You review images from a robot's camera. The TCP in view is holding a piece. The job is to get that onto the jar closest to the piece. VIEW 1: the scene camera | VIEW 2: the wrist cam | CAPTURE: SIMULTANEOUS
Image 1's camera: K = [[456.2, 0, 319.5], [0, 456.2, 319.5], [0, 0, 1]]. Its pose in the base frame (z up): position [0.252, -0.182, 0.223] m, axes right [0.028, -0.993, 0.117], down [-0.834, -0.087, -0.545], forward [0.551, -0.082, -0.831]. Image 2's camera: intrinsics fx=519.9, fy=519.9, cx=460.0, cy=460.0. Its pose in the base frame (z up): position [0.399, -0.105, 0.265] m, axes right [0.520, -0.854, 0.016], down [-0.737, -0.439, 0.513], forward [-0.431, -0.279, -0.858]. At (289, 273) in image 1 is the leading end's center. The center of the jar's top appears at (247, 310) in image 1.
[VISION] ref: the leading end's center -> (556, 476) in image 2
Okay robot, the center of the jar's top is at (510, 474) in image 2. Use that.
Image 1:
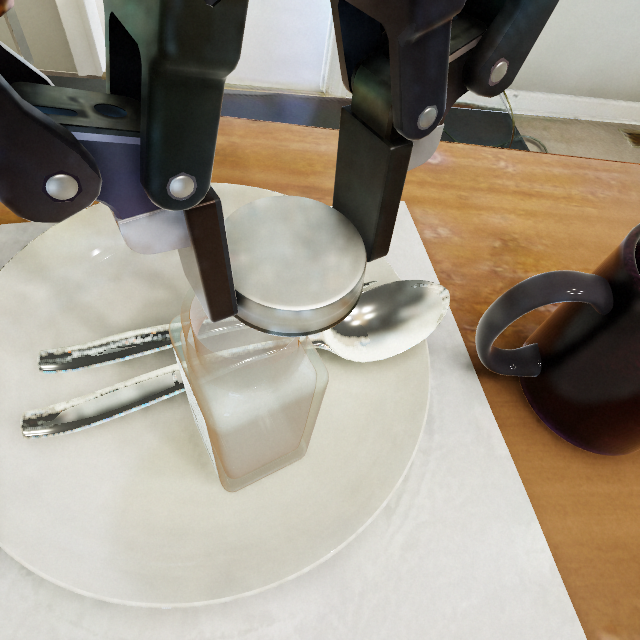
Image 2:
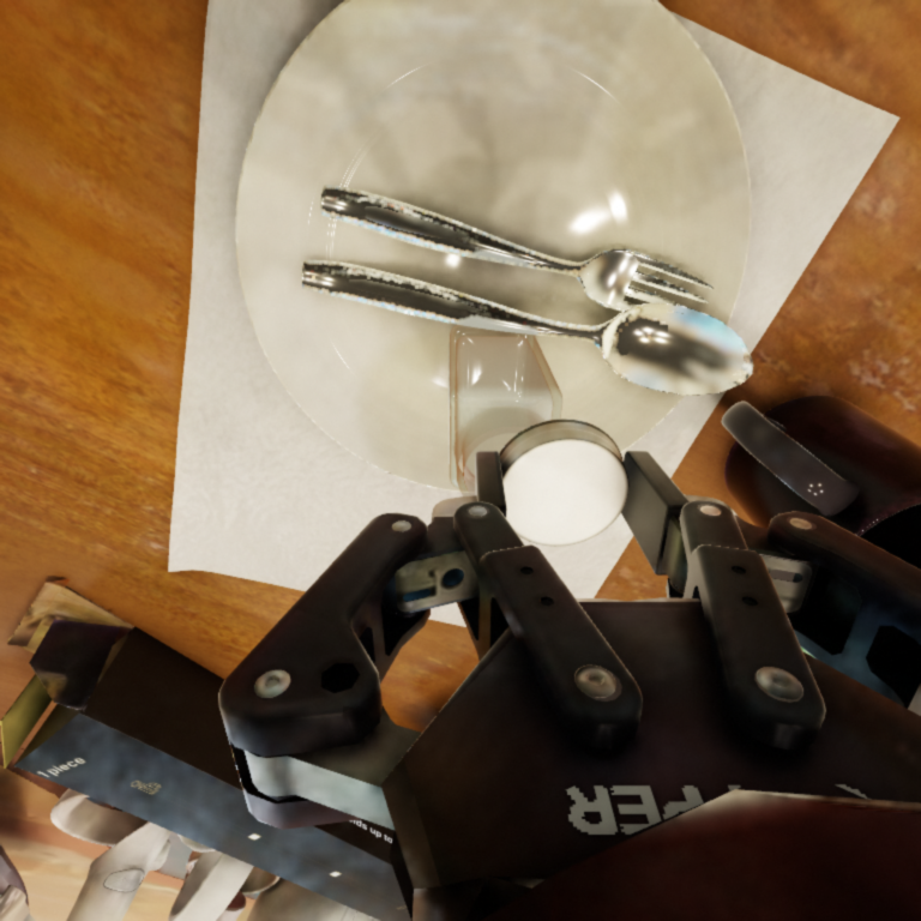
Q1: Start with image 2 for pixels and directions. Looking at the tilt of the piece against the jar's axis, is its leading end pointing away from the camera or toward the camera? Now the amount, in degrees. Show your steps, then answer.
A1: If it were straight, the piece would be seen about 34° from end-on
It's seen about 34° from end-on
Its tail end leans 34 - 34 = 0°
Answer: 0°
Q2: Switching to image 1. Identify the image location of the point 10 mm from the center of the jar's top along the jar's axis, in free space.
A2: (246, 290)
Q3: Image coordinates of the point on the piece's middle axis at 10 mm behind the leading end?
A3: (291, 250)
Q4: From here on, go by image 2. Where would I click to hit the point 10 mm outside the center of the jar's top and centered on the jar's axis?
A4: (513, 490)
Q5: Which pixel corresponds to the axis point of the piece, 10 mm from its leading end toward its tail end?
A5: (562, 494)
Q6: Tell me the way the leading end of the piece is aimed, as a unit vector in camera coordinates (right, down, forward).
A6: [-0.01, -0.51, 0.86]
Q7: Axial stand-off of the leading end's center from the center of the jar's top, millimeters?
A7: 6.3 mm
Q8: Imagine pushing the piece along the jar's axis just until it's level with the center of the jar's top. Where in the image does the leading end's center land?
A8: (553, 467)
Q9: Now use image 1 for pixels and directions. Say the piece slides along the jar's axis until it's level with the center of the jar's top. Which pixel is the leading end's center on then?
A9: (287, 286)
